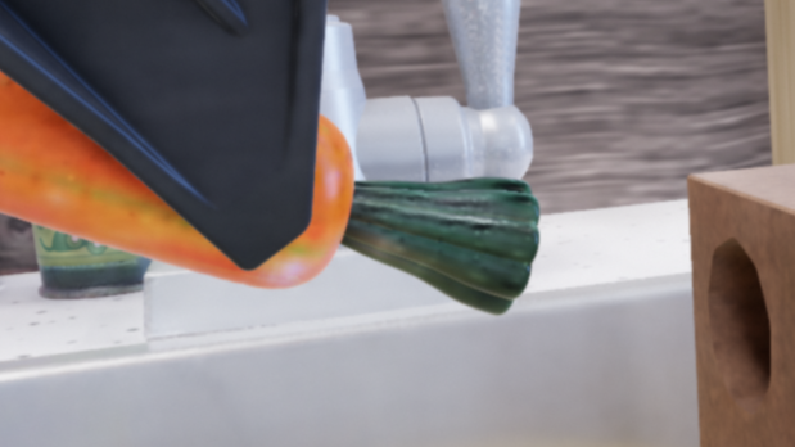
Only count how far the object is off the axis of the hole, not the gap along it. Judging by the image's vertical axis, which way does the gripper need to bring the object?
Down
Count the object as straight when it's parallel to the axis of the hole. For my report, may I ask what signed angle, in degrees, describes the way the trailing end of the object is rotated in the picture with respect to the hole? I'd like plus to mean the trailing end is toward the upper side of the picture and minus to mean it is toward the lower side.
+17.8°
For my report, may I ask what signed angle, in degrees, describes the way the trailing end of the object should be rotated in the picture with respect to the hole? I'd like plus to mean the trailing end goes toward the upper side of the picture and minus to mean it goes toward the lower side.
-17.8°
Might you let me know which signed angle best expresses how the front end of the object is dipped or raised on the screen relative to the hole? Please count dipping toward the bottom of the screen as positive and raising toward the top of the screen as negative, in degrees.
+17.8°
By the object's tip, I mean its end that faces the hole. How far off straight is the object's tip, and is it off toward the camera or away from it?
11.5°, away from the camera
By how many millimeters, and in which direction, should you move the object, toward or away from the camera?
10.5 mm toward the camera
